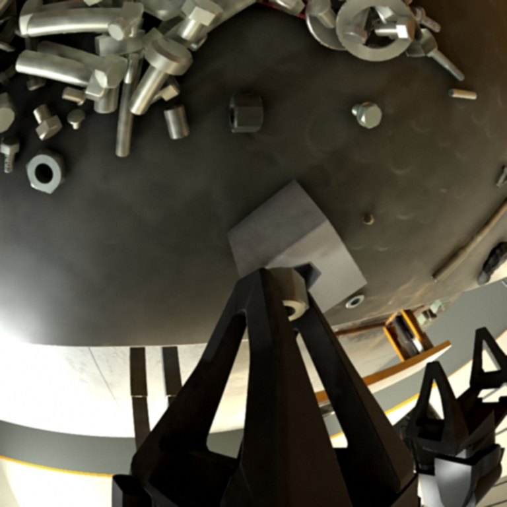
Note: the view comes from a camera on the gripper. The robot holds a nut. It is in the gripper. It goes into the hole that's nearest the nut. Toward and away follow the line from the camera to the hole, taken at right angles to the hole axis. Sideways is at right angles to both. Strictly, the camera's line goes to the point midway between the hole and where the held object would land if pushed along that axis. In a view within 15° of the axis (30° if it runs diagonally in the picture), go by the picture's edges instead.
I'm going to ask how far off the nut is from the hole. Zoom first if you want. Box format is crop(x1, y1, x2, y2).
crop(170, 170, 350, 350)
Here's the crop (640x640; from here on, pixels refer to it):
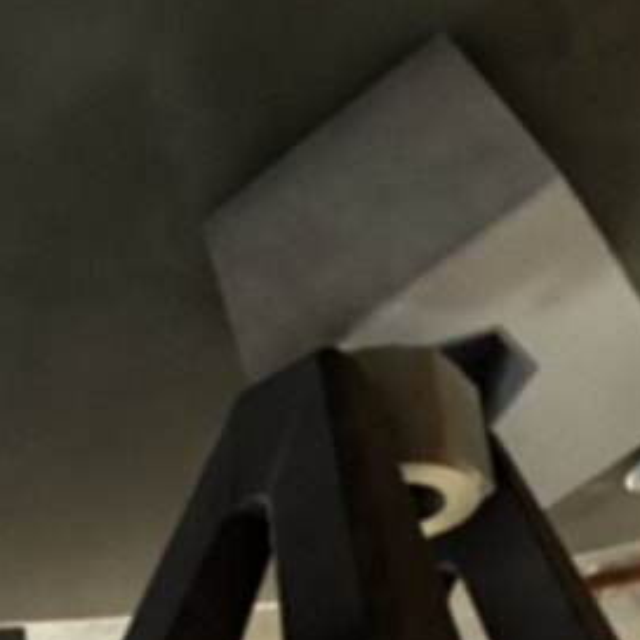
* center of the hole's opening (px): (449, 395)
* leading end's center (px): (382, 392)
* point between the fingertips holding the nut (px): (369, 410)
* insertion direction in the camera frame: [-0.25, -0.67, 0.70]
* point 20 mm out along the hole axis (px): (514, 529)
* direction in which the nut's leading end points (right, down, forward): [-0.04, -0.76, 0.64]
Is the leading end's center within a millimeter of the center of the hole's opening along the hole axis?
no
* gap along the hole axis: 7.0 mm
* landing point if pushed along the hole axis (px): (361, 345)
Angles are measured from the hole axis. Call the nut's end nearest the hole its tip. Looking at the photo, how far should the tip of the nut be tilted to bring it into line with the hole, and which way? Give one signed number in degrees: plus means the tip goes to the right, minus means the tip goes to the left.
-14°
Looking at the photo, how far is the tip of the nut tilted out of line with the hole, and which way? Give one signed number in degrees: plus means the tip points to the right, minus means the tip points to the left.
14°
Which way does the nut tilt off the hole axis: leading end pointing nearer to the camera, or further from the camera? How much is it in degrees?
nearer, 1°
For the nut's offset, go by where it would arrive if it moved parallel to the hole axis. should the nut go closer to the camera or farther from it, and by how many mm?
farther from the camera, 15.7 mm
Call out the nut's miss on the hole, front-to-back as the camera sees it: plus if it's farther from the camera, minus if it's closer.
-15.7 mm
